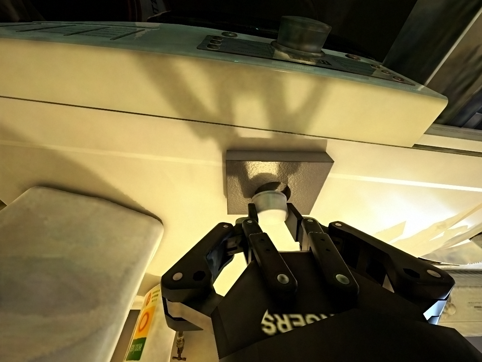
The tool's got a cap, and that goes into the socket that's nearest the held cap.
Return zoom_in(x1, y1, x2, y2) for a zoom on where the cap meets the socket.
zoom_in(220, 150, 320, 250)
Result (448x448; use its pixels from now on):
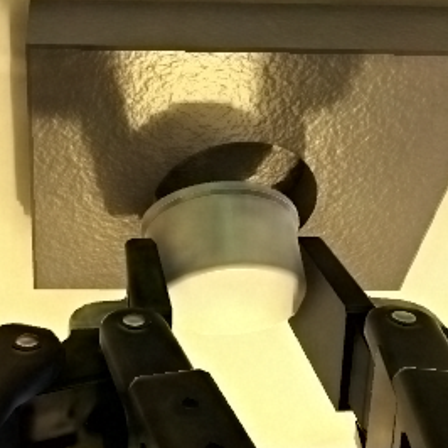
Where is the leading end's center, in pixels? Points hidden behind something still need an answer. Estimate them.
[217, 225]
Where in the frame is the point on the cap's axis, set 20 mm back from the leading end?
[228, 302]
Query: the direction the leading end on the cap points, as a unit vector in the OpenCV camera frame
[-0.01, -0.78, 0.63]
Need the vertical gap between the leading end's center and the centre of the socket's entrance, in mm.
6.2 mm
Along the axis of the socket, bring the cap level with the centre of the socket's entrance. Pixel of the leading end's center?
[213, 207]
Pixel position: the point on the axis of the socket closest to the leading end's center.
[239, 222]
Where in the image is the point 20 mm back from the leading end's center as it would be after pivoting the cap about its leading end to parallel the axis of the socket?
[232, 292]
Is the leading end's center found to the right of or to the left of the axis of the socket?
left
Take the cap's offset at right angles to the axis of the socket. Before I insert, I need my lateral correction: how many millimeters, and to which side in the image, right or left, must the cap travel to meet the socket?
5.1 mm, right
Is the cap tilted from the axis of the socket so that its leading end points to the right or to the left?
right
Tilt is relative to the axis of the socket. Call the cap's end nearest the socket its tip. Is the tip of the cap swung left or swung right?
It's swung right.
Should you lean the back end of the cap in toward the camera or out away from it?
toward
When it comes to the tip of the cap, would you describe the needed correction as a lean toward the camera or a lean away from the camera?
Away
